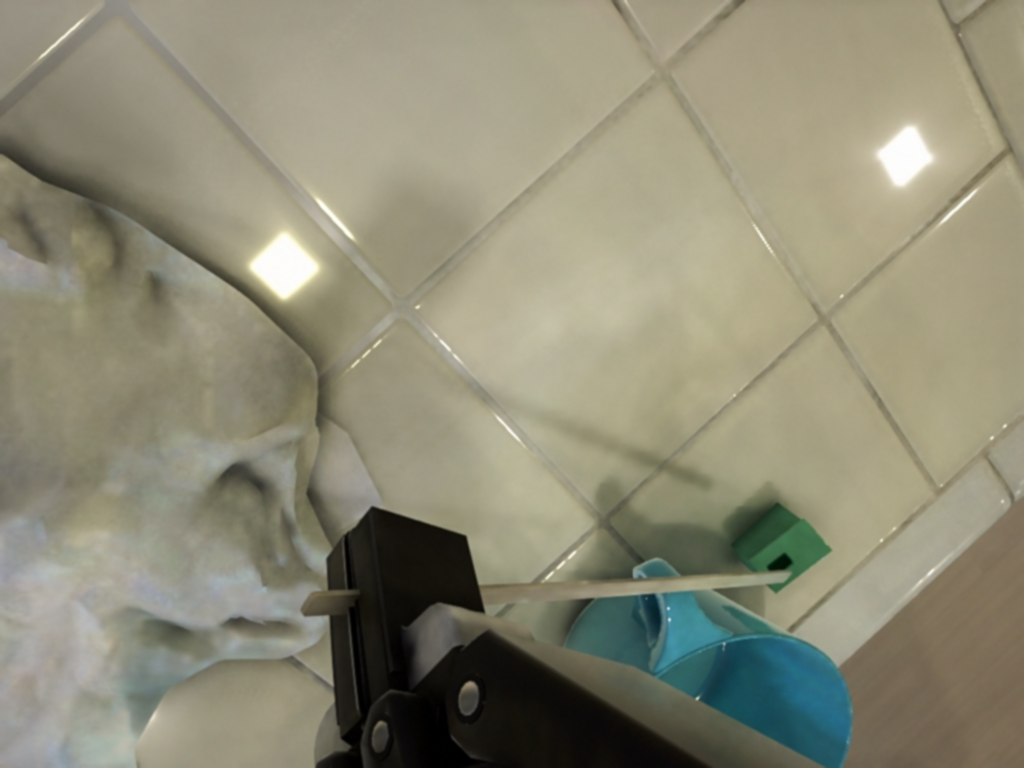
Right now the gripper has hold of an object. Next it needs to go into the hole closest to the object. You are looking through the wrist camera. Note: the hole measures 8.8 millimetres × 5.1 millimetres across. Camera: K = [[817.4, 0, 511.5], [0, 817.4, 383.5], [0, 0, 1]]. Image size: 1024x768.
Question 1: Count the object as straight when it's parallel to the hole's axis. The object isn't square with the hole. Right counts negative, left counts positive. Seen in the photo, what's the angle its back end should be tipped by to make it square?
-27°

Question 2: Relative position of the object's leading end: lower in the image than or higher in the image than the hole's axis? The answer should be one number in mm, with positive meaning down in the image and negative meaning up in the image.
3

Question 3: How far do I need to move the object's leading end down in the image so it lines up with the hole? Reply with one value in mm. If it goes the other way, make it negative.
-3

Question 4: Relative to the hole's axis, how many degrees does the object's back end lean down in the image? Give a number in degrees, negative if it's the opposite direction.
0

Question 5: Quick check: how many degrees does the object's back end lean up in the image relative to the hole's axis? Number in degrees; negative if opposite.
0

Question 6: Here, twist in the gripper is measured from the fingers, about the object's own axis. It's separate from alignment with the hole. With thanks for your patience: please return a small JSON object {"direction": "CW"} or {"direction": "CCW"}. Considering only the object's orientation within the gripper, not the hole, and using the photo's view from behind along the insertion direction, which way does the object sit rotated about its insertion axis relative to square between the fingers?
{"direction": "CCW"}

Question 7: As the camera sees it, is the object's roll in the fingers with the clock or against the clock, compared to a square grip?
against the clock

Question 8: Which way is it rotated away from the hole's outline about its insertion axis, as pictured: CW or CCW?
CCW

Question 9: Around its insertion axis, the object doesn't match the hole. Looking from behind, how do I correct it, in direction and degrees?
Clockwise by 9°

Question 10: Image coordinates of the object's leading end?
(787, 576)

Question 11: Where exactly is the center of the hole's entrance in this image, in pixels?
(780, 564)

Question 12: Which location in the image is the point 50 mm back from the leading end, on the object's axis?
(708, 580)

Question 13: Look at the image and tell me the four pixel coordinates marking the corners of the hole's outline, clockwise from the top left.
(765, 566), (785, 551), (795, 563), (775, 578)

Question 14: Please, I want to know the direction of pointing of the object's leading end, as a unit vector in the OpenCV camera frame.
[0.67, 0.15, 0.73]

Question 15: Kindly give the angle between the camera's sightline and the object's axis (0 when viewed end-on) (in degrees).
24 degrees

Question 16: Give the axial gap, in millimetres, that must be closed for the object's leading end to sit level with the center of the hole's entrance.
Hard to tell from nearly end-on: probably 27 to 59 mm. A side view would settle it.

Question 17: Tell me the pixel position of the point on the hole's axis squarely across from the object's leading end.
(785, 566)

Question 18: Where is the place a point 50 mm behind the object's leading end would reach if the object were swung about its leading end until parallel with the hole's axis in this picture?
(797, 581)

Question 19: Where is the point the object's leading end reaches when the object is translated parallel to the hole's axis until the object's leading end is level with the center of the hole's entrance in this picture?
(781, 573)
